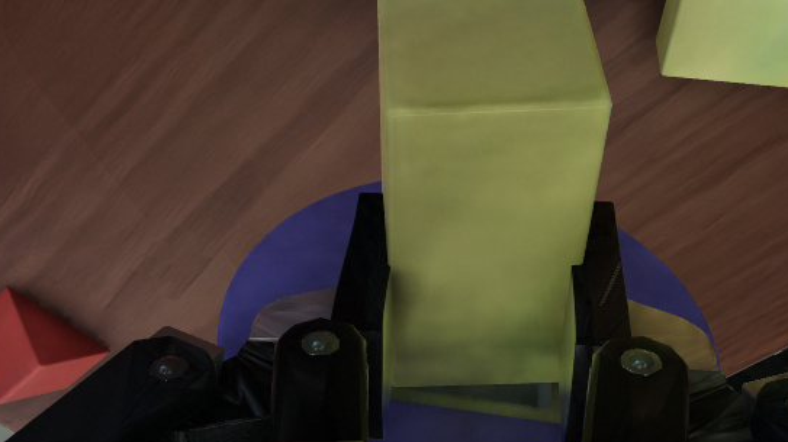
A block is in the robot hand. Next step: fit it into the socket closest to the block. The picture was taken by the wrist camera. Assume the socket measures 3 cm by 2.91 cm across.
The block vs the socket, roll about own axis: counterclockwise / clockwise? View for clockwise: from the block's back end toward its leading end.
Counterclockwise
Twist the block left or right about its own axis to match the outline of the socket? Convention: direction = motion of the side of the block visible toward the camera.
Left
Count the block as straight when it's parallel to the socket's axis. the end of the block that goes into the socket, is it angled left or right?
right
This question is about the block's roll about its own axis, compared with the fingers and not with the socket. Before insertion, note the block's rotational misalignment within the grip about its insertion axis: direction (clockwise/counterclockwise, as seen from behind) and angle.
Counterclockwise, 8°
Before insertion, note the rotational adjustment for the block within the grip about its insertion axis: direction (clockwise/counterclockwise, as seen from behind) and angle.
Clockwise, 8°
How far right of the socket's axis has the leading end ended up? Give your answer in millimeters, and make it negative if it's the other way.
-0.4
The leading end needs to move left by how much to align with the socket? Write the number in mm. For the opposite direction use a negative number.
-0.4
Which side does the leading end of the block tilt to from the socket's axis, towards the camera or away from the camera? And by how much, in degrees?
6 degrees away
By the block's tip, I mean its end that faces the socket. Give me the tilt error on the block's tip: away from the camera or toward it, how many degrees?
Away from the camera, 6°
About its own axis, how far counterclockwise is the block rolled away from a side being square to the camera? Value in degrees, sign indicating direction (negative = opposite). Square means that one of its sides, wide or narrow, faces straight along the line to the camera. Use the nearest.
+8
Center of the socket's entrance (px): [467, 331]
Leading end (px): [467, 318]
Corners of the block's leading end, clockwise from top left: [383, 259], [538, 252], [562, 384], [390, 390]
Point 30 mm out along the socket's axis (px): [491, 202]
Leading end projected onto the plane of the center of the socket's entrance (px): [465, 331]
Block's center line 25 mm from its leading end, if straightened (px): [487, 210]
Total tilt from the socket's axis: 7 degrees
